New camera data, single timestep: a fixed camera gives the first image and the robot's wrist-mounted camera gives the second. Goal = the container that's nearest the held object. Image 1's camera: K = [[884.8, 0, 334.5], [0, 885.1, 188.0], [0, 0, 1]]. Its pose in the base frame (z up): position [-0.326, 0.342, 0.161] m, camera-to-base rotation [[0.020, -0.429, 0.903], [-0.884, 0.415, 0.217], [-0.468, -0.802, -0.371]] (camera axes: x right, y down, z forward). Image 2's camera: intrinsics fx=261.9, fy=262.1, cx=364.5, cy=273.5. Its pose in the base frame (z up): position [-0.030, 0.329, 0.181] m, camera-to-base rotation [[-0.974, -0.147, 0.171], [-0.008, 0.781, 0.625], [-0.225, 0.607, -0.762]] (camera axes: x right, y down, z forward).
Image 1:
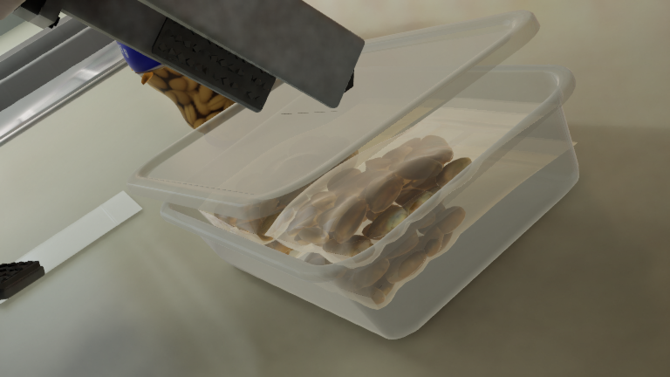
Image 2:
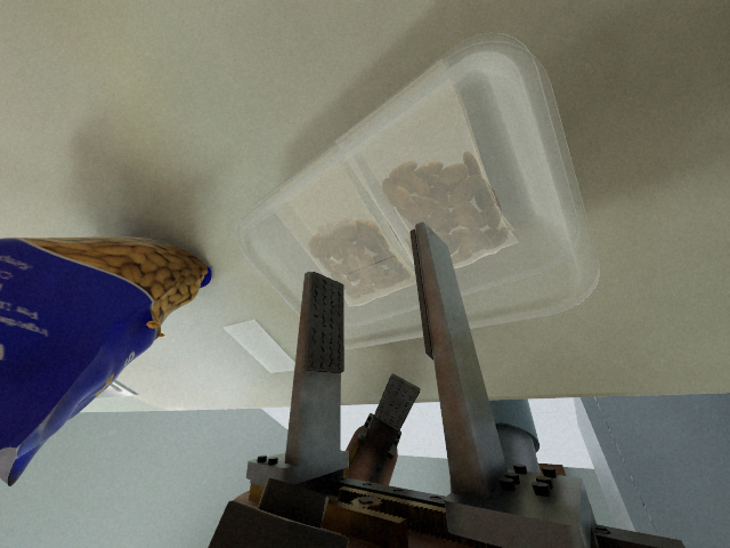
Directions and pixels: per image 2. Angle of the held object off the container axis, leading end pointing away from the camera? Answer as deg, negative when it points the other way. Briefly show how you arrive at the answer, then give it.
Leading end at (383, 258)
10 mm back along its center line: (379, 269)
If it were straight, that would be at (380, 269)
The difference has a component of 0.3 px away from the camera
At about 1.52 px/mm, that's 0.3 / 1.52 = 0.2 mm
Its rear end leans asin(0.2 / 10) = 1° that way, so its leading end points towards the camera
Answer: -1
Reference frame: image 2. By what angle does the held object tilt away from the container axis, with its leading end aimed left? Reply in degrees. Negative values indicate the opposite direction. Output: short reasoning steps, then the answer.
Leading end at (383, 258)
10 mm back along its center line: (379, 269)
If it were straight, that would be at (380, 269)
The difference has a component of 1.6 px left
At about 1.93 px/mm, that's 1.6 / 1.93 = 0.8 mm
Its rear end leans asin(0.8 / 10) = 5° that way, so its leading end points right
Answer: -5
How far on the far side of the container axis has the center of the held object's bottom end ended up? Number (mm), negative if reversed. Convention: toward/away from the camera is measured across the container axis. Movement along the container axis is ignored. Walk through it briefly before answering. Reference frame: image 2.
Image 2: leading end at (383, 258), container at (390, 237)
Image 1: leading end at (306, 116), container at (337, 146)
Let g be the gap along the axis, d the offset away from image 2's camera, and s the offset to the right in image 2
s ≈ -0.2 mm
In image 2 it looks 12.2 mm out along the axis: 0.52 g + 0.86 d = 12.2
In image 1 it looks 15.5 mm out along the axis: 0.94 g + 0.13 d - 0.31 s = 15.5
Solving: g = 15.8 mm, d = 4.6 mm
Answer: 4.6
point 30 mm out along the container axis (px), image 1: (299, 79)
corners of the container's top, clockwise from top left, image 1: (144, 208), (338, 65), (602, 60), (334, 289)
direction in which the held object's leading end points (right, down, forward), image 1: [0.47, 0.83, 0.29]
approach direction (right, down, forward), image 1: [0.47, 0.80, 0.37]
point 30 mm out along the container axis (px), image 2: (381, 267)
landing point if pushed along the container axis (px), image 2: (388, 243)
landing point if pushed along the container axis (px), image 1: (326, 150)
